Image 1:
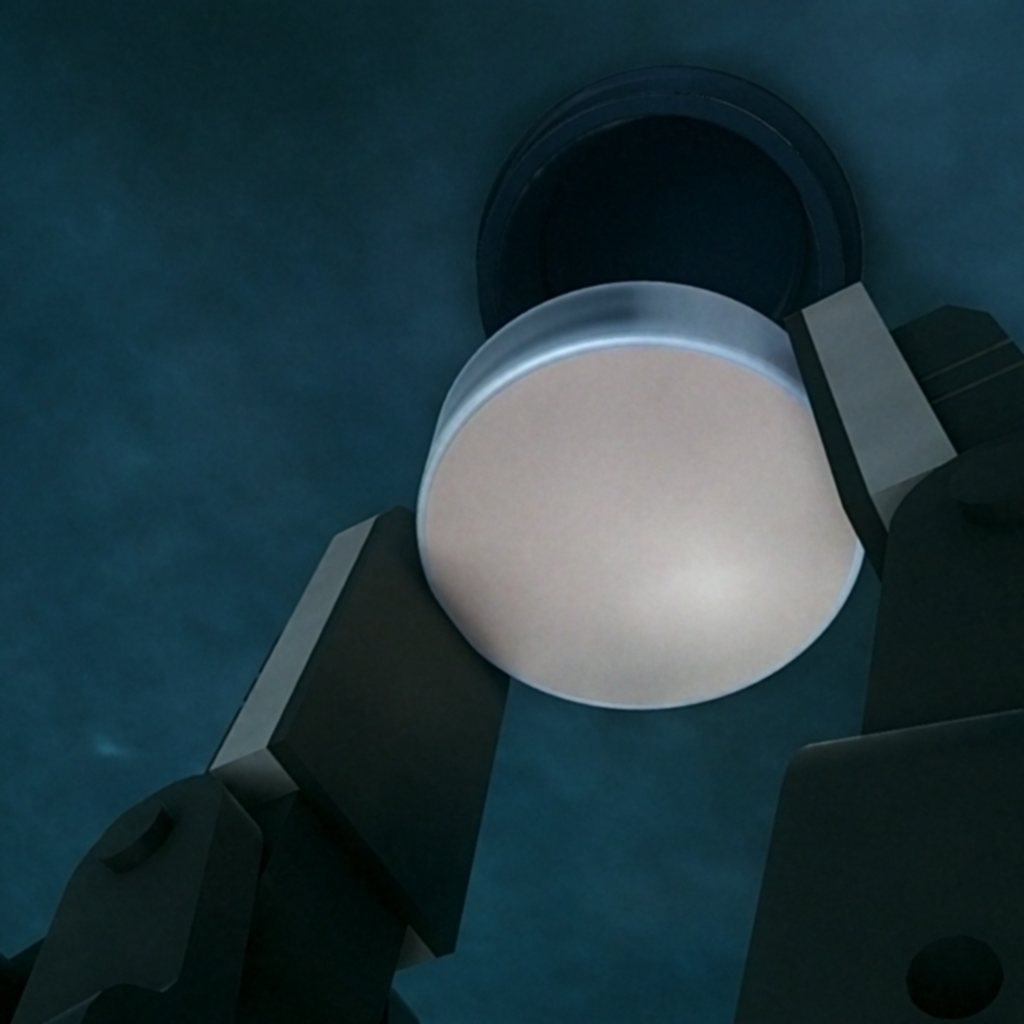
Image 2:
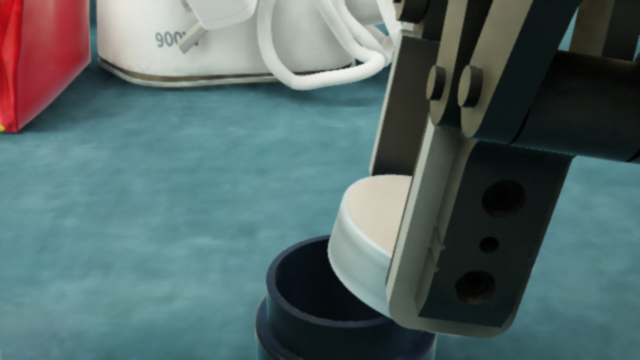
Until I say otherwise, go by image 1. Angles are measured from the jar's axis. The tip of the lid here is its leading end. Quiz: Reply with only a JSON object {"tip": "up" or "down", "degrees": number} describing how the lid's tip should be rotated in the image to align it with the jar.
{"tip": "down", "degrees": 12.5}
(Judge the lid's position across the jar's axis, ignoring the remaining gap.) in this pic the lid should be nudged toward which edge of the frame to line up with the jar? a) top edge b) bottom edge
a
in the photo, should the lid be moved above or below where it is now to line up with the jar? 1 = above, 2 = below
1
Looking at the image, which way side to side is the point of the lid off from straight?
Left
